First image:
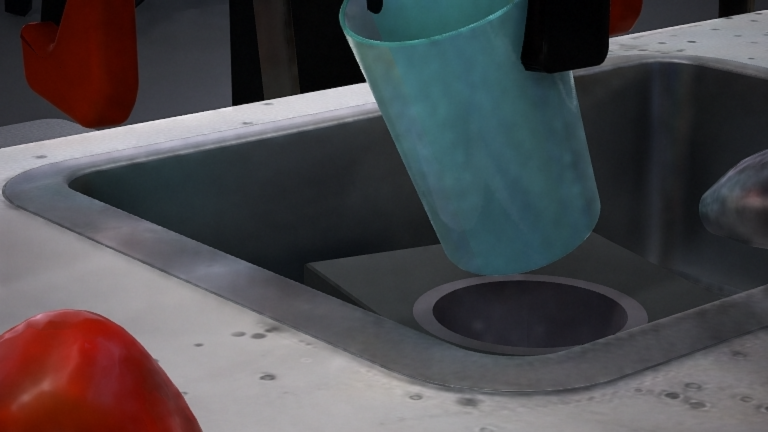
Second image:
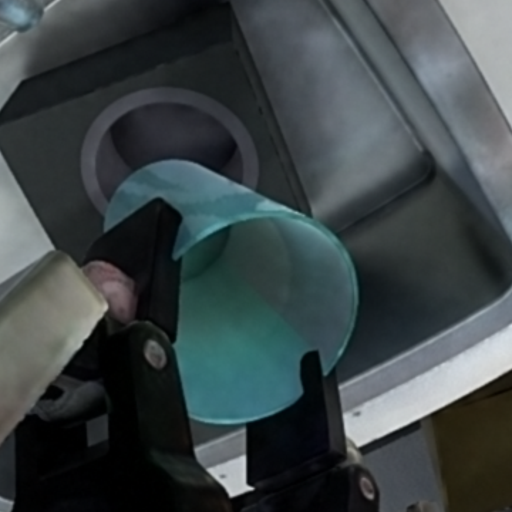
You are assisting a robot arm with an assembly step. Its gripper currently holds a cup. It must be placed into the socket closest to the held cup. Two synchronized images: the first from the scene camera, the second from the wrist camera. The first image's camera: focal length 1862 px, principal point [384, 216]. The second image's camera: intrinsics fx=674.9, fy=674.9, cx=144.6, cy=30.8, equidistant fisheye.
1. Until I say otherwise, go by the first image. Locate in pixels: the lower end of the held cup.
[522, 227]
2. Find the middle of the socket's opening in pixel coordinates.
[529, 312]
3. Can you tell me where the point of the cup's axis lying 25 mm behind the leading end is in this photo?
[492, 140]
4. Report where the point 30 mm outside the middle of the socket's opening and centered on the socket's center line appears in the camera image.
[533, 189]
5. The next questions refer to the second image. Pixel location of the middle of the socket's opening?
[168, 171]
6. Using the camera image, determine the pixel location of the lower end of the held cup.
[169, 223]
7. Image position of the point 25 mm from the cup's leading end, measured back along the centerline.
[196, 254]
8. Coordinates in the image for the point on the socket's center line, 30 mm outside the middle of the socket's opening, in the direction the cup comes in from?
[160, 225]
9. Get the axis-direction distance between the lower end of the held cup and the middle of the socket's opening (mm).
19
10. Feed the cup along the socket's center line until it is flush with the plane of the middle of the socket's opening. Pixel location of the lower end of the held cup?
[173, 190]
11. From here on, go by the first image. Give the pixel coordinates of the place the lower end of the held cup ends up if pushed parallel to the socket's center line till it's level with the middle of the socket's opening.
[520, 302]
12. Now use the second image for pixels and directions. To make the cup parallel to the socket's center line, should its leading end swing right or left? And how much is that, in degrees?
18 degrees right
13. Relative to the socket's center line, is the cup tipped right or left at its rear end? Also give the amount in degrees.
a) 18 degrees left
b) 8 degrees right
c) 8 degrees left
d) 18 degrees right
d
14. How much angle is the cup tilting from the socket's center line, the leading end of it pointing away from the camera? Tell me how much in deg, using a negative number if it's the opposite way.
17
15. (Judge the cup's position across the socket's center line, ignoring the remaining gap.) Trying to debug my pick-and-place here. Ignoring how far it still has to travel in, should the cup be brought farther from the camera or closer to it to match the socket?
Closer
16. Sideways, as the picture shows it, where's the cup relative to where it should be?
Too far right
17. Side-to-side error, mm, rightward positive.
2 mm
